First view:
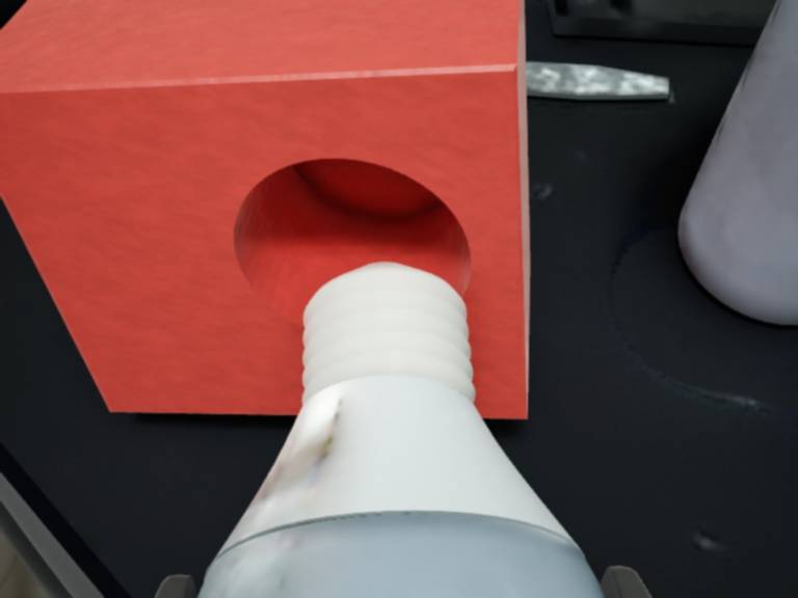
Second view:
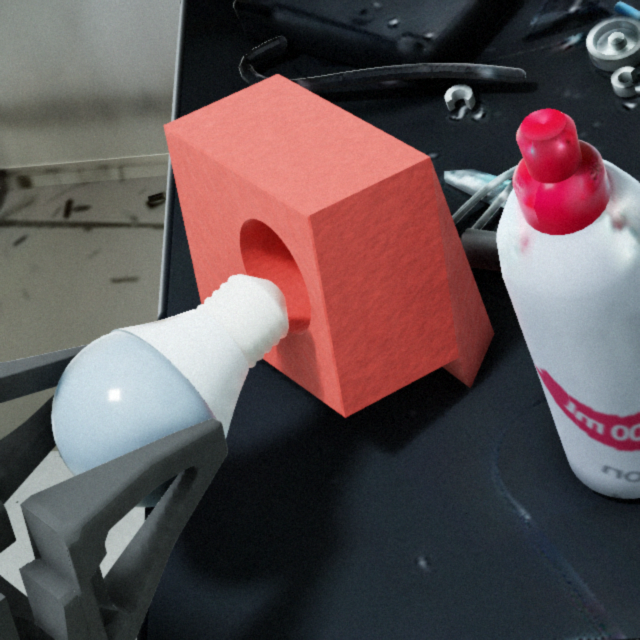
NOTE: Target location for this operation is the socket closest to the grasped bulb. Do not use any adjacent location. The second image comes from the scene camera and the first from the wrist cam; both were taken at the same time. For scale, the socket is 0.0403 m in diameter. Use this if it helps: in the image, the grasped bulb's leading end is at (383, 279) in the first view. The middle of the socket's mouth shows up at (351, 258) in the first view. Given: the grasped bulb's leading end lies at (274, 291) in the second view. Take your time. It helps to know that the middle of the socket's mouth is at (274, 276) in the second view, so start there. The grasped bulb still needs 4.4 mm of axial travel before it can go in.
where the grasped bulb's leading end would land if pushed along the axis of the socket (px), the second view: (285, 286)
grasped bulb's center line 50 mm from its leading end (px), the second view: (164, 393)
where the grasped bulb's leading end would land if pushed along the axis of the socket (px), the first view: (386, 262)
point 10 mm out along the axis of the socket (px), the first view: (341, 299)
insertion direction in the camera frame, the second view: [0.81, -0.41, 0.41]
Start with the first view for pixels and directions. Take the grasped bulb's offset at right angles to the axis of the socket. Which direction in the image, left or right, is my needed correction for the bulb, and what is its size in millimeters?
Left, 6.0 mm
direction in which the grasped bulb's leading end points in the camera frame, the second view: [0.68, -0.64, 0.37]
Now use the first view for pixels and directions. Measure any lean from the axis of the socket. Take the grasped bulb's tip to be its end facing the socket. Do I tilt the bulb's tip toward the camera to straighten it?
No.
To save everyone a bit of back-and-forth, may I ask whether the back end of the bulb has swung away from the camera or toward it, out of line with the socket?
Away
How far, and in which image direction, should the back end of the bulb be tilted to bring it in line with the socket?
11° to the left
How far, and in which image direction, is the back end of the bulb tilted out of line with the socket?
11° to the right
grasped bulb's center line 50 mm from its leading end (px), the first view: (397, 586)
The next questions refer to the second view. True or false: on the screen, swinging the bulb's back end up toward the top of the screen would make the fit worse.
False
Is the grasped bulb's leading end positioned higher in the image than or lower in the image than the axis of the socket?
lower
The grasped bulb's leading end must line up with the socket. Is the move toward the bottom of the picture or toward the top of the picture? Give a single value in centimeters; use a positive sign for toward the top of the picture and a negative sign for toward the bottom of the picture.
0.41
